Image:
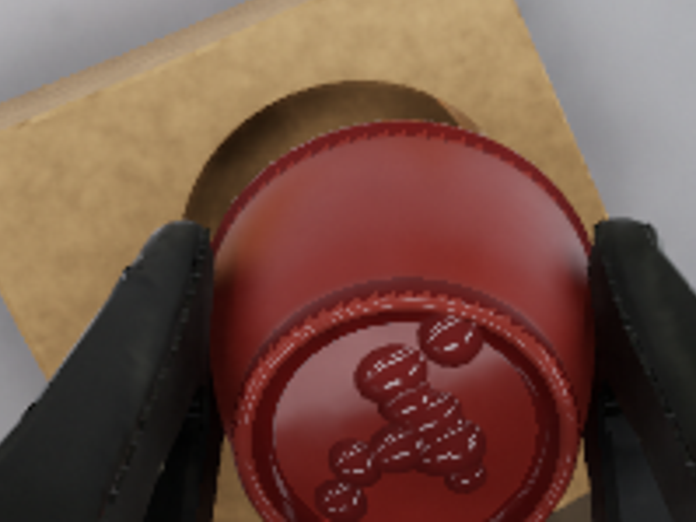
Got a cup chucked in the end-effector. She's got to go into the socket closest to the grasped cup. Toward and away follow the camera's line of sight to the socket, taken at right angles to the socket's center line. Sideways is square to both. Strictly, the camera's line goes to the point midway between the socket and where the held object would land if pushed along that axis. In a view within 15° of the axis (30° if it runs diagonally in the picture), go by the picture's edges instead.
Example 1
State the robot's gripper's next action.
Swing the cup's tail end 11 degrees right and 7 degrees away from the camera, pivoting on its leading end. Then guide it straight in.
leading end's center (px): [400, 307]
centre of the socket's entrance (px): [356, 249]
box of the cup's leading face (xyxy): [202, 119, 598, 476]
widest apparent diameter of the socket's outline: 348 px
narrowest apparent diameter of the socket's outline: 319 px
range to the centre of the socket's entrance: 13.3 cm
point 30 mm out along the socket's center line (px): [423, 339]
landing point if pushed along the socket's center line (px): [358, 250]
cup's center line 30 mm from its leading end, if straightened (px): [498, 433]
